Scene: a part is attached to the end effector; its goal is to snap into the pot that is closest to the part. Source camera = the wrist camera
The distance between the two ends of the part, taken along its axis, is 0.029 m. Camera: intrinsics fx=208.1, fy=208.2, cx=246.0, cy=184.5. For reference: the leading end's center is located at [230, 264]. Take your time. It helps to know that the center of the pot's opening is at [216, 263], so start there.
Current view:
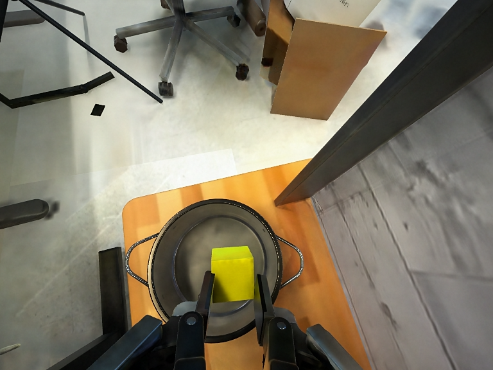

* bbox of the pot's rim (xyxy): [152, 202, 278, 337]
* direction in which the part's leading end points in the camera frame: [-0.14, 0.00, 0.99]
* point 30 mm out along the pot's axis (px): [214, 264]
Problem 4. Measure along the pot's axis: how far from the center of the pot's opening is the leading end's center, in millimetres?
Can't tell exactly from nearly end-on: roughly 14 to 37 mm. A look from the side would help.
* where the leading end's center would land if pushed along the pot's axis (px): [230, 263]
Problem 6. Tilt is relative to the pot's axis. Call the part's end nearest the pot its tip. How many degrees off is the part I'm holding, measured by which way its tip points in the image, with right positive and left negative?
-4.4°
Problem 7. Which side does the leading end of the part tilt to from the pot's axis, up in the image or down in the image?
up
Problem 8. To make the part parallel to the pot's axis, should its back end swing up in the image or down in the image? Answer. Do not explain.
up
